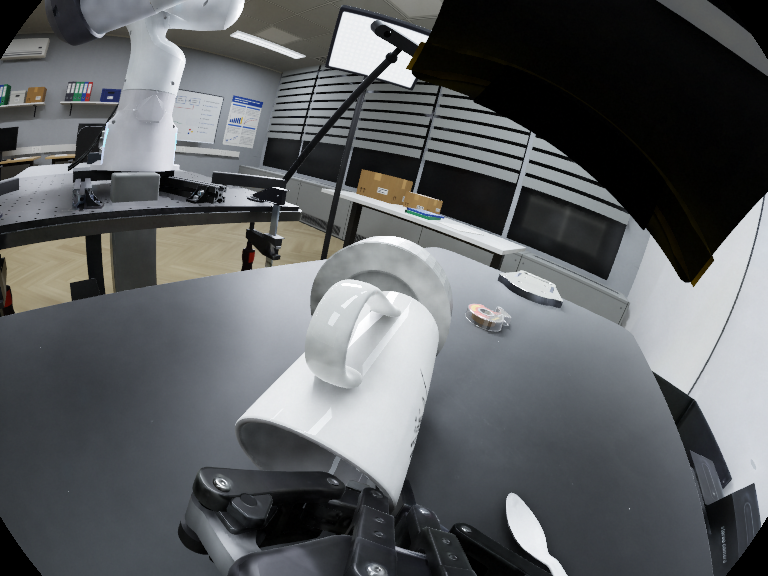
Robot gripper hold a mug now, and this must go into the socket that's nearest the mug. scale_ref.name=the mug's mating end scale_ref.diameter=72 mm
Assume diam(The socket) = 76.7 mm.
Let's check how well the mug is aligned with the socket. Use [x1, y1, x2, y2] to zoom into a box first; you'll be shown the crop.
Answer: [200, 250, 510, 560]
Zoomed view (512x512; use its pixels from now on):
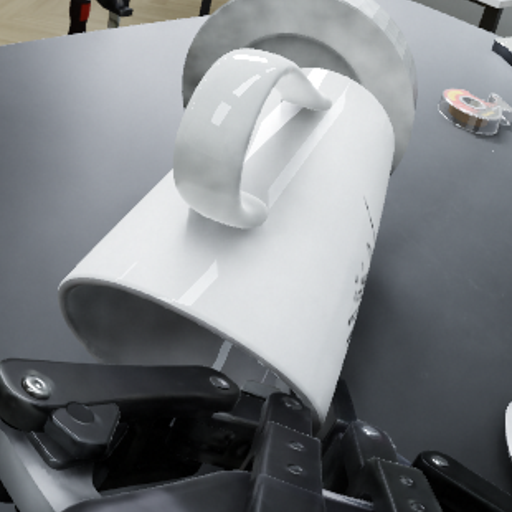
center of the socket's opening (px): [290, 108]
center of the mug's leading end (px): [319, 134]
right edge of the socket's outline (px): [367, 115]
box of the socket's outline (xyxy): [219, 32, 367, 175]
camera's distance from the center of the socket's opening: 25.2 cm
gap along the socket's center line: 21.1 mm
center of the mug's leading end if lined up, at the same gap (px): [277, 124]
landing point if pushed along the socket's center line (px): [329, 116]
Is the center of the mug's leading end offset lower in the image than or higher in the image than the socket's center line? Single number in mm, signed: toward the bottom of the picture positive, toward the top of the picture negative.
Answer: 2.5
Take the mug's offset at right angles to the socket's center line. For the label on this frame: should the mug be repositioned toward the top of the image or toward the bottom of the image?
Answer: Top
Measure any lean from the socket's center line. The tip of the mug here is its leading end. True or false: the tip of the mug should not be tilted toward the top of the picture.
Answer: True
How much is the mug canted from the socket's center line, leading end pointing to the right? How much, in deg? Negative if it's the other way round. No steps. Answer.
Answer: 5
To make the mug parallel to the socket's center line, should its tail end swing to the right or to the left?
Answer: right
